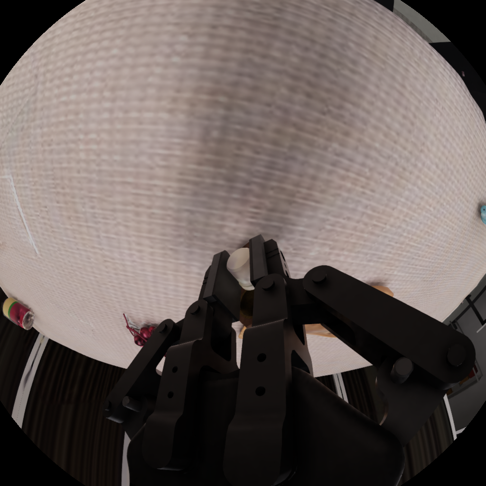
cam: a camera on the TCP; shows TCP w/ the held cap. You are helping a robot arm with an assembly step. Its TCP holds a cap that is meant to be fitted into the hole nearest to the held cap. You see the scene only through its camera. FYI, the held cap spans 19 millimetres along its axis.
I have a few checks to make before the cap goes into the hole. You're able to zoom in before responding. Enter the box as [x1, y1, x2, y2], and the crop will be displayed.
[200, 210, 330, 340]
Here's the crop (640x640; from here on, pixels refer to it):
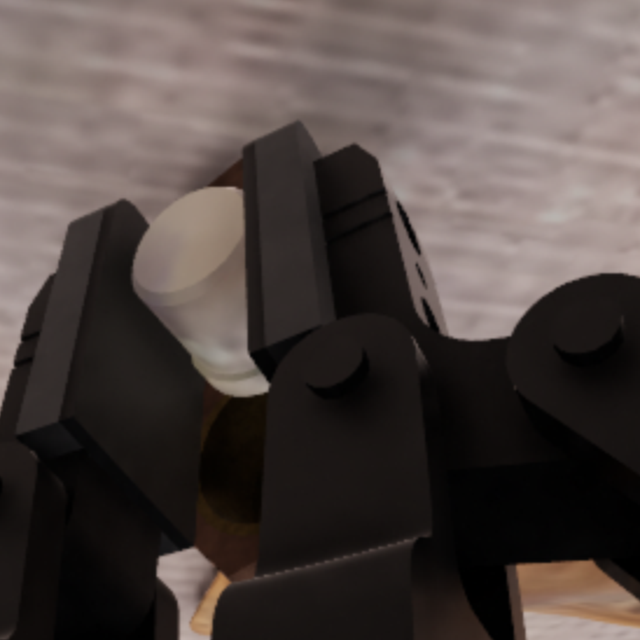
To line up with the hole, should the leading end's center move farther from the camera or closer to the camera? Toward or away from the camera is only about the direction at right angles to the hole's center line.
Farther
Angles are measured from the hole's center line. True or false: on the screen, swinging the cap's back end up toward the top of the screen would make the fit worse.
True
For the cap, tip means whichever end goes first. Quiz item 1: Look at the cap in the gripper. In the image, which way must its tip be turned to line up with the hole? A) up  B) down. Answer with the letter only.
A
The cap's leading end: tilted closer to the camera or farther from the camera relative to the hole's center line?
Farther
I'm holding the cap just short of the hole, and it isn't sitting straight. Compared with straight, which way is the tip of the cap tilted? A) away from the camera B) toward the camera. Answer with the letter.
A
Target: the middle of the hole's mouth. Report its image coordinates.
(263, 444)
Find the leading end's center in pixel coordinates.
(265, 336)
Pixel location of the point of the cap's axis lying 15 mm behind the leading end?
(205, 257)
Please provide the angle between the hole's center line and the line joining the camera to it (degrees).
49 deg
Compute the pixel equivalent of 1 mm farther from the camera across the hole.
5.1
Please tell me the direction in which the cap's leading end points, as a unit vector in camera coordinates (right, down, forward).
[0.48, 0.69, 0.55]
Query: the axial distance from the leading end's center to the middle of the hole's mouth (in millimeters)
11.7 mm
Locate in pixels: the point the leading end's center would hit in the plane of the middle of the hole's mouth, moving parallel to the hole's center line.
(323, 380)
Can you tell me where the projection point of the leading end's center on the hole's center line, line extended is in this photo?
(202, 404)
